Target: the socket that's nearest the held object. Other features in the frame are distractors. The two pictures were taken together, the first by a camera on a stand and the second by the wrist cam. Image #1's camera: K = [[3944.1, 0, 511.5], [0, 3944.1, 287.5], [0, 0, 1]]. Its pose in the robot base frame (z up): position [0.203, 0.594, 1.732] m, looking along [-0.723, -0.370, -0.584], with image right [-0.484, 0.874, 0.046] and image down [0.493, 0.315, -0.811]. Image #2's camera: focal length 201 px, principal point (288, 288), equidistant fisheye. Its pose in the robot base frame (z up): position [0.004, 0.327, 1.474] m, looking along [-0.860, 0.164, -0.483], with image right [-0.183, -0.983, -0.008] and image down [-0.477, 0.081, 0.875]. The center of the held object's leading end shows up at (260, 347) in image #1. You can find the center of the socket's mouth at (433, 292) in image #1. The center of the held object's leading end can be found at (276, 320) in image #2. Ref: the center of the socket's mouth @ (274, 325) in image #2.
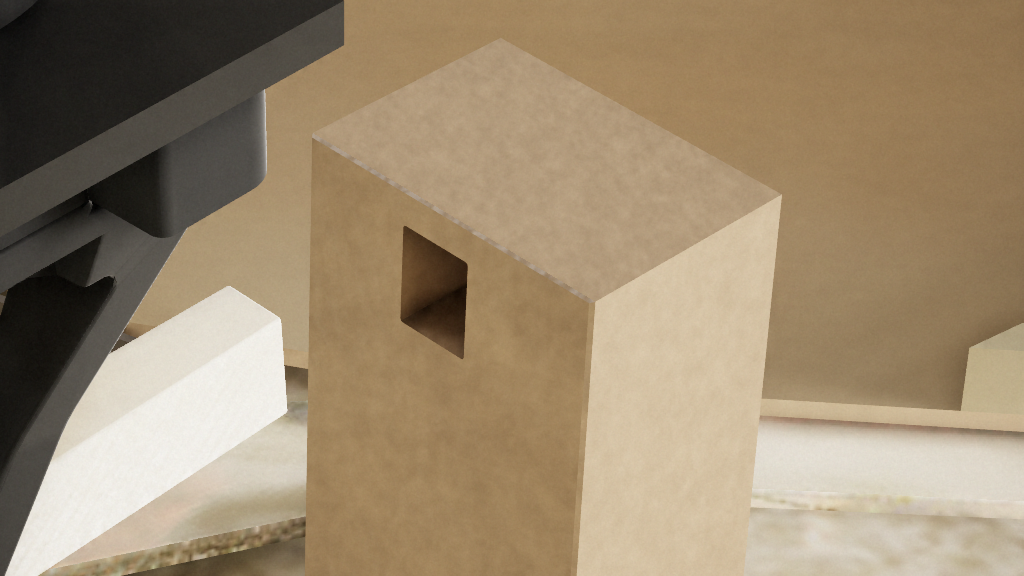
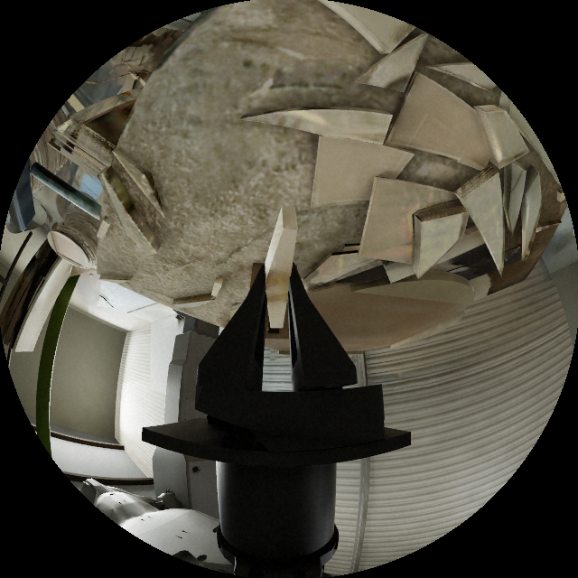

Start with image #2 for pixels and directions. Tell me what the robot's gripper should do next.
Turn the held object 3 degrees clockwise, as seen from its back end. Shift the held object 2 mm to the left and 5 mm further from the camera. Then push it straight in.

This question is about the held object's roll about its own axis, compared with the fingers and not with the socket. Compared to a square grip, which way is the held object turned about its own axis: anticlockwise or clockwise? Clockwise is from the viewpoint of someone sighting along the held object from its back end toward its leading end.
anticlockwise
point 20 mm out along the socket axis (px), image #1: (330, 349)
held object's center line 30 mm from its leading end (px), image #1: (94, 447)
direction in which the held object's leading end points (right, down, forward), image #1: [0.69, -0.43, 0.59]
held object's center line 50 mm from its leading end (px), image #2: (277, 292)
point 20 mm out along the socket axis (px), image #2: (274, 319)
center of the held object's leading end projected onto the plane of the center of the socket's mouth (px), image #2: (275, 330)
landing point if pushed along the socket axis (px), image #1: (424, 257)

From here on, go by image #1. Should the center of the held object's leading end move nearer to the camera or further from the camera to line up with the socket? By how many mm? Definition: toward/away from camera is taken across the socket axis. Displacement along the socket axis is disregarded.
further, 2 mm

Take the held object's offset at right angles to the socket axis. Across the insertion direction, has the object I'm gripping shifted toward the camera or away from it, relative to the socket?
It has shifted toward the camera.
